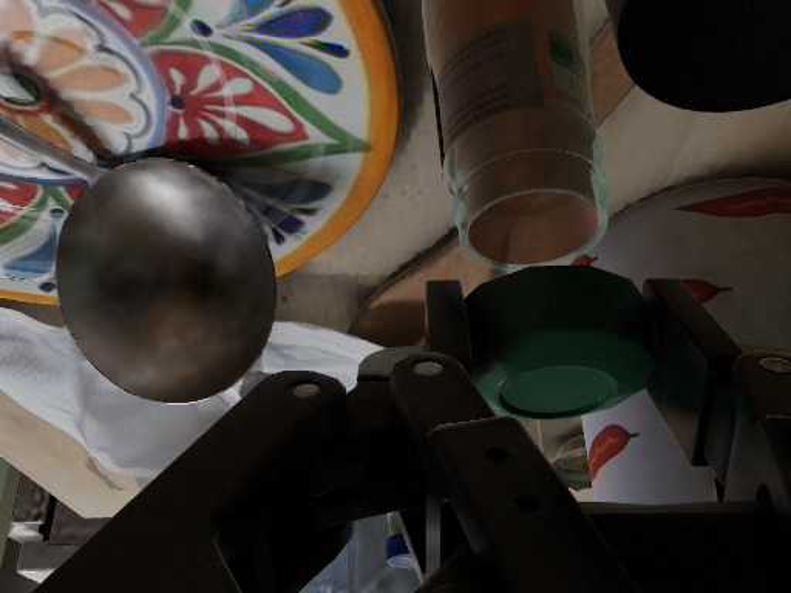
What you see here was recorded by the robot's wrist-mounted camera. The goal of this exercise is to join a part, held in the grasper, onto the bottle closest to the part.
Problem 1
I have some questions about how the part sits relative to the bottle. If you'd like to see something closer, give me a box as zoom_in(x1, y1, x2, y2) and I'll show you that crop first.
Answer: zoom_in(350, 0, 750, 400)
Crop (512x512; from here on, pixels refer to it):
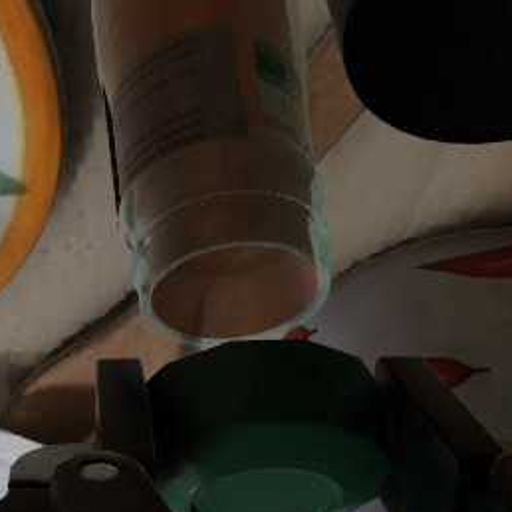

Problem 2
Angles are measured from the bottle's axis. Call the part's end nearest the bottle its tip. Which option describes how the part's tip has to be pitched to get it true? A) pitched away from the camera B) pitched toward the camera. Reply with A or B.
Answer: B

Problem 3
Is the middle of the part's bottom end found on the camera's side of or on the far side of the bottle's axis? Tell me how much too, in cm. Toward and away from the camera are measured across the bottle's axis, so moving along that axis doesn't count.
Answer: 0.60 cm to the camera's side

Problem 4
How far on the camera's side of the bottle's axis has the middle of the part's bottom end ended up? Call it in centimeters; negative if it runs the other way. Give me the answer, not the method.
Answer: +0.60

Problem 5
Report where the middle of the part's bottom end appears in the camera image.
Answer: [251, 409]

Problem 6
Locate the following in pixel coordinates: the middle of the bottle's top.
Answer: [234, 298]

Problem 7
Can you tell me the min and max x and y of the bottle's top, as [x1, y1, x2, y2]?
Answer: [139, 239, 332, 348]

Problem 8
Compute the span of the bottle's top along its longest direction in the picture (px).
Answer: 195

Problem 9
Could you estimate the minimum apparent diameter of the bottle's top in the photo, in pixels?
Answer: 107

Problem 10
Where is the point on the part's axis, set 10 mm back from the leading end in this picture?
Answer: [258, 462]

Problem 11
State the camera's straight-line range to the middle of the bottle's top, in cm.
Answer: 18.7 cm

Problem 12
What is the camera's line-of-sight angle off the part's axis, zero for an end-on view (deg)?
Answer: 59

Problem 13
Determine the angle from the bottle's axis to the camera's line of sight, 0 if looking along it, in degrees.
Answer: 56

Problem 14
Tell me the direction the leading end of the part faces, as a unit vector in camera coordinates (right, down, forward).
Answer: [-0.01, -0.83, 0.55]

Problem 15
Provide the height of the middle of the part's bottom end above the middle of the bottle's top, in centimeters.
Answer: 2.64

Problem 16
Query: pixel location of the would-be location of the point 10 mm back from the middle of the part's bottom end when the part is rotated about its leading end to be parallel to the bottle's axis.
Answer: [259, 464]

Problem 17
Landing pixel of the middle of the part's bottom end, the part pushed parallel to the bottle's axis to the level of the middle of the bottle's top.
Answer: [232, 279]
